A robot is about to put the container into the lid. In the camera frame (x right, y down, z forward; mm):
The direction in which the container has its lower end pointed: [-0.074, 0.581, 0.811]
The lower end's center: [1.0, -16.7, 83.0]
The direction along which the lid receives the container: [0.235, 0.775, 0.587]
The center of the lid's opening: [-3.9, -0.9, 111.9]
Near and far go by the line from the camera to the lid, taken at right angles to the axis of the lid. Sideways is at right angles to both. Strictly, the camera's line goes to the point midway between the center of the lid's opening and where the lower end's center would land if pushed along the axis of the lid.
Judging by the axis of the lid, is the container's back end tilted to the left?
no
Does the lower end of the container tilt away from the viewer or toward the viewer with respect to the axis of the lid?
away
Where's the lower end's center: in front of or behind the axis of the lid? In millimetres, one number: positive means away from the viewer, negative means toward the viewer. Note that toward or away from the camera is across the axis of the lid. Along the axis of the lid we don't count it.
-15
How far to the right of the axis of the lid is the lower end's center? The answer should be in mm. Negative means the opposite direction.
9
